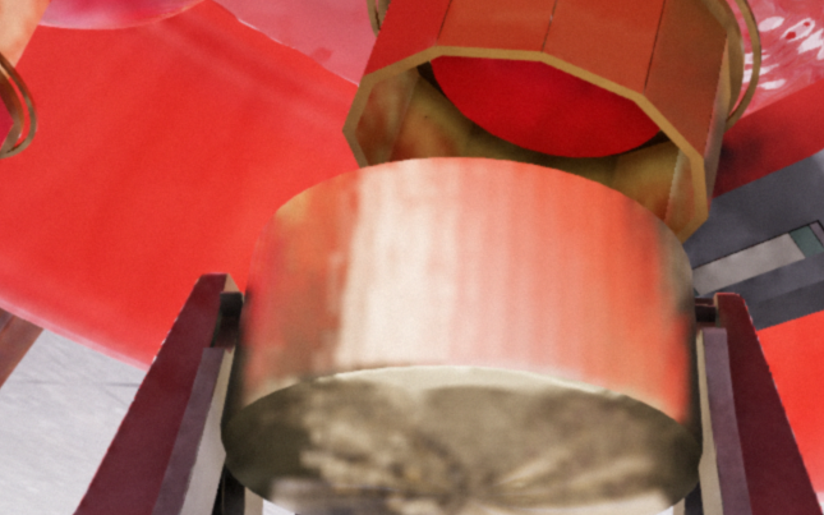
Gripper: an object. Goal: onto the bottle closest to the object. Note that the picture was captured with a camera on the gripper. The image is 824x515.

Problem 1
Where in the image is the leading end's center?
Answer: [475, 282]
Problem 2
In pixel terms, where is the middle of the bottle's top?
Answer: [524, 175]
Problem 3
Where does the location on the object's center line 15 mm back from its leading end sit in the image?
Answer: [468, 408]
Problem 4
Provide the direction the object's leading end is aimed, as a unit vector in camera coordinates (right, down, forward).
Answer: [0.01, -0.87, 0.49]
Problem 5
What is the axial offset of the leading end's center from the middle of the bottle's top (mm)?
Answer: 12.7
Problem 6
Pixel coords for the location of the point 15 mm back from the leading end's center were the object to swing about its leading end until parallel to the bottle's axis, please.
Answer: [440, 404]
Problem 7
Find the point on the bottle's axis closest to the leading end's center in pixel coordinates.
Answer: [498, 270]
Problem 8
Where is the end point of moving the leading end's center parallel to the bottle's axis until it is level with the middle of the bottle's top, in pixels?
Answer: [501, 189]
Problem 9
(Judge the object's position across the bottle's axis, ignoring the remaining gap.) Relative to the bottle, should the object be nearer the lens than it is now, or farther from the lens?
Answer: Nearer
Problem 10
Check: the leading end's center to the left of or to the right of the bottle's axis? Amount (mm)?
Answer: 2.1 mm left
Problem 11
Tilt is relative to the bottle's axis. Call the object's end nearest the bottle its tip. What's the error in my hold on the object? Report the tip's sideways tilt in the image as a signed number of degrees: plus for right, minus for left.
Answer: -11°
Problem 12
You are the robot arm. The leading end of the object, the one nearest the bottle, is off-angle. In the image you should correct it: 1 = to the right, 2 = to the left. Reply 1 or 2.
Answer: 1
